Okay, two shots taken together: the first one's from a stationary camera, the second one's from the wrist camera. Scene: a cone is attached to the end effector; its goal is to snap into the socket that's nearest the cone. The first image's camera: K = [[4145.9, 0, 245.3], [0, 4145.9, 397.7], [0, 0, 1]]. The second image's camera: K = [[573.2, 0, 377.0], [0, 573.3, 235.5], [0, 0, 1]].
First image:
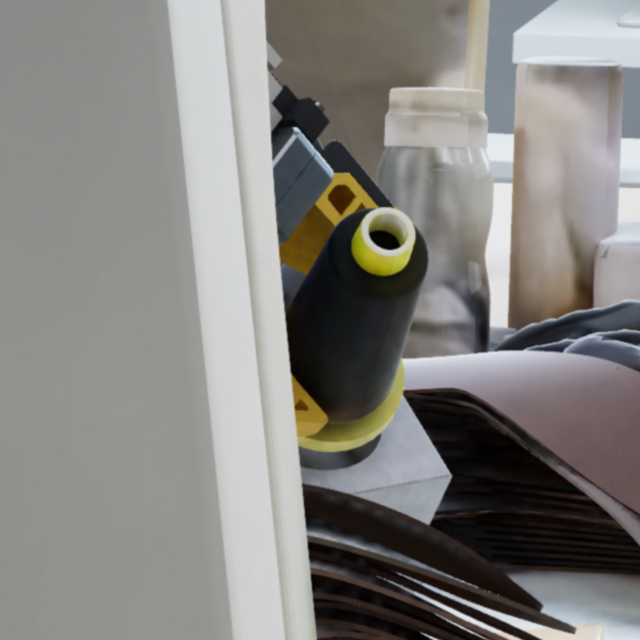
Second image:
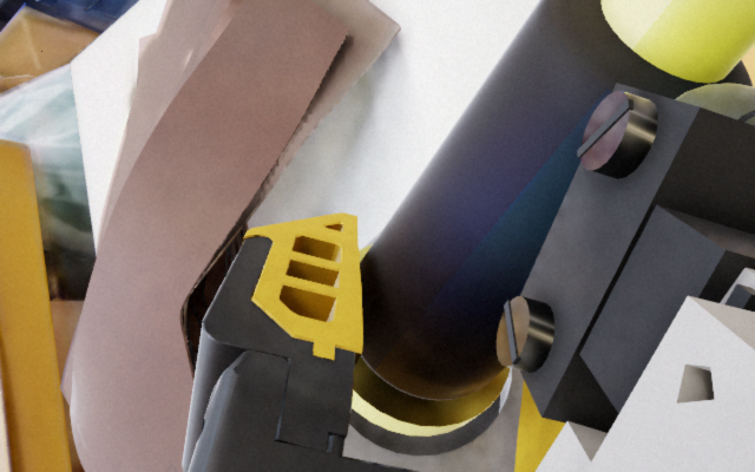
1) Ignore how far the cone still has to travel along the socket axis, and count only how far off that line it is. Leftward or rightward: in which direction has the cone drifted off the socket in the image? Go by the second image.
Leftward

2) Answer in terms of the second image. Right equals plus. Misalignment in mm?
-2 mm

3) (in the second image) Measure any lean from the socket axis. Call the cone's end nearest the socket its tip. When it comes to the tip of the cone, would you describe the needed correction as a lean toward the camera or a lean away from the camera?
Away

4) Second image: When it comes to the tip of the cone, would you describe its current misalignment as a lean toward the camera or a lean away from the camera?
Toward

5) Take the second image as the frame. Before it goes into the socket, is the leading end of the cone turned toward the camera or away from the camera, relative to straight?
toward

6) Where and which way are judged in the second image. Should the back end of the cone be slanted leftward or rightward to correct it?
It should be slanted leftward.

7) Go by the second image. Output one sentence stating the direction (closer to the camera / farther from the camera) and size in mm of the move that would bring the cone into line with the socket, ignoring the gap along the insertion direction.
Move it 1 mm closer to the camera.

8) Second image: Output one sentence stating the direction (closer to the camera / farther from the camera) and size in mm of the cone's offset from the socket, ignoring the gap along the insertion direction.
The cone is 1 mm farther from the camera.
